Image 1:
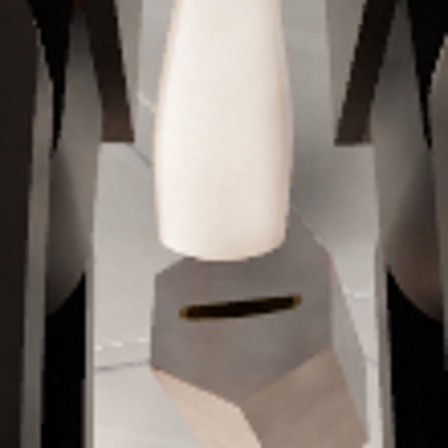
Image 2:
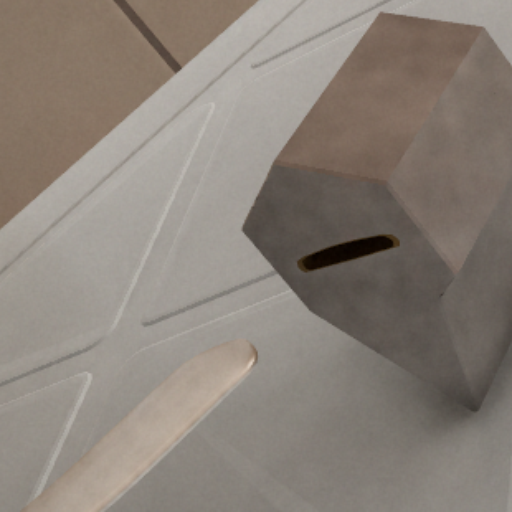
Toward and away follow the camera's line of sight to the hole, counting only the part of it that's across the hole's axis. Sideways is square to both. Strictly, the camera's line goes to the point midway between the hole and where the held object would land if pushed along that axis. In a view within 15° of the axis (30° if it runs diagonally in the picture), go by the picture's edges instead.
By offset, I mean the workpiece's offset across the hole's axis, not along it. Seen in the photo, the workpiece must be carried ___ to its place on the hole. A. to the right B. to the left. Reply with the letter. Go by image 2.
A
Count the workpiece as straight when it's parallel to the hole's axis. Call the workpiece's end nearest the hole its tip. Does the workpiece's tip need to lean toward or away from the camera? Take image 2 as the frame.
It needs to lean away from the camera.
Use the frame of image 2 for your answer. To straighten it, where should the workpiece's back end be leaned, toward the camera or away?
It should be leaned toward the camera.
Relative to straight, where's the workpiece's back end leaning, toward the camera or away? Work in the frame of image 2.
It's leaning away from the camera.
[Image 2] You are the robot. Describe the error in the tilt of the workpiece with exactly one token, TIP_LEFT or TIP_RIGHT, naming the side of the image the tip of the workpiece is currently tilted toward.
TIP_RIGHT
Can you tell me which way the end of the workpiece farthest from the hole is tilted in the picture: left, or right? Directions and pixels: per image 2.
Left
